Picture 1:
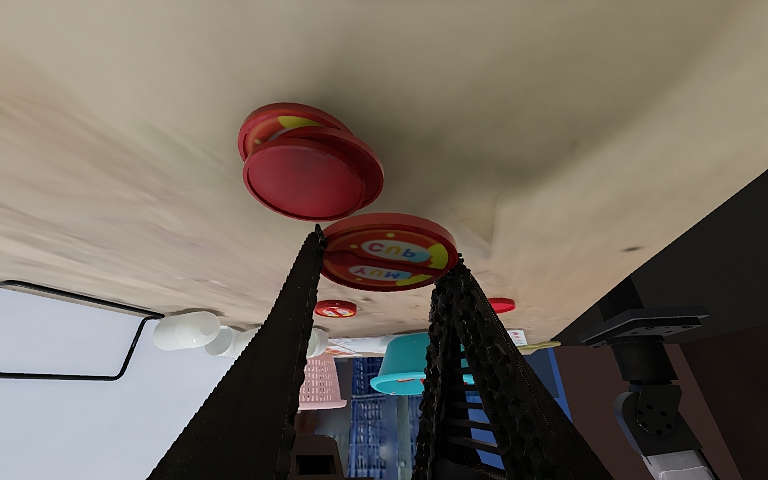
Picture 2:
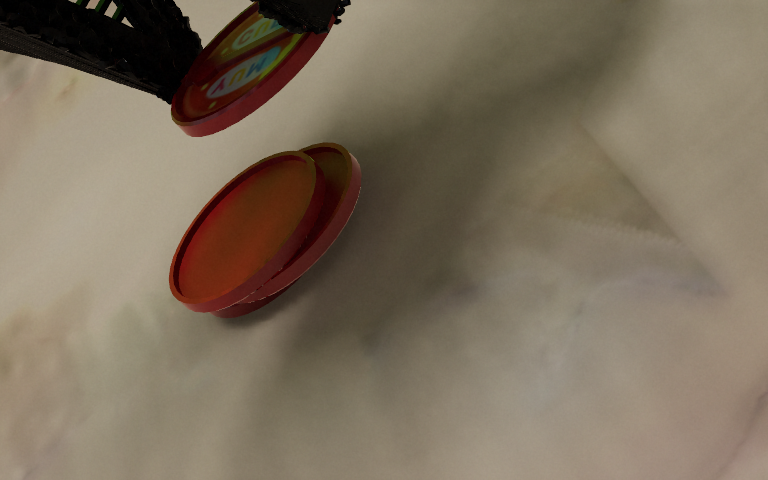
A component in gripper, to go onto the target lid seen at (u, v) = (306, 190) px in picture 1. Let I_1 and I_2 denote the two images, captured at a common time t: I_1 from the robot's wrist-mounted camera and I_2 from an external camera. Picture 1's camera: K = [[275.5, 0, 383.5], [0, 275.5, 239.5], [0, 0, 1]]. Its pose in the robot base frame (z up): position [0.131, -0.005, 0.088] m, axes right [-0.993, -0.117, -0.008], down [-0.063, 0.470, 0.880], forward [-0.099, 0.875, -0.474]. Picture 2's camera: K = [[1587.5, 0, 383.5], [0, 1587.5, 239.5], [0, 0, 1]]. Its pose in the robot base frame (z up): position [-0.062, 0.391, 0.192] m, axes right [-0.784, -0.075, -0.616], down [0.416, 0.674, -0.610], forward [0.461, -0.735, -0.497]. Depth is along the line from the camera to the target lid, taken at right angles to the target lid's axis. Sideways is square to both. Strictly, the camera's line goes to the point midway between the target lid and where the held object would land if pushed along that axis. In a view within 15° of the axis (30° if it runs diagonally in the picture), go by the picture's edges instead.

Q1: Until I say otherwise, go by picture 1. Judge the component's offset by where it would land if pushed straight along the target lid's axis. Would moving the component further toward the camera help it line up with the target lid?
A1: No
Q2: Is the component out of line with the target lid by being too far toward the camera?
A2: Yes
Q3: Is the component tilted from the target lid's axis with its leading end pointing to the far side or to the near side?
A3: Far side
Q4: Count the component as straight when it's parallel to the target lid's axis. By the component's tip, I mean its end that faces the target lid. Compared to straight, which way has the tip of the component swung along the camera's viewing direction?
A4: Away from the camera
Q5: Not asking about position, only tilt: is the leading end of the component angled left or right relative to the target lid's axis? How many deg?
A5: Right, 0.3°
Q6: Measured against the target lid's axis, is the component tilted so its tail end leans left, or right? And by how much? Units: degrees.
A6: Left, 0.3°
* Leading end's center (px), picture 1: (384, 255)
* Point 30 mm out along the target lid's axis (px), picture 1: (295, 254)
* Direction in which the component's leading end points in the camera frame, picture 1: [0.00, -0.85, 0.53]
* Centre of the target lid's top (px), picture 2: (241, 225)
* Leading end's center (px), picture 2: (258, 60)
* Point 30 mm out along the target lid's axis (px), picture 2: (160, 150)
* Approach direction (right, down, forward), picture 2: [0.62, 0.61, 0.50]
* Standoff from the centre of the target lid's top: 32.5 mm
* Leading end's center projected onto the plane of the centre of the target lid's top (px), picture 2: (343, 146)
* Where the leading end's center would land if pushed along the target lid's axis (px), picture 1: (385, 183)
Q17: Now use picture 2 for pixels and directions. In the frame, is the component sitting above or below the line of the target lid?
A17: Above
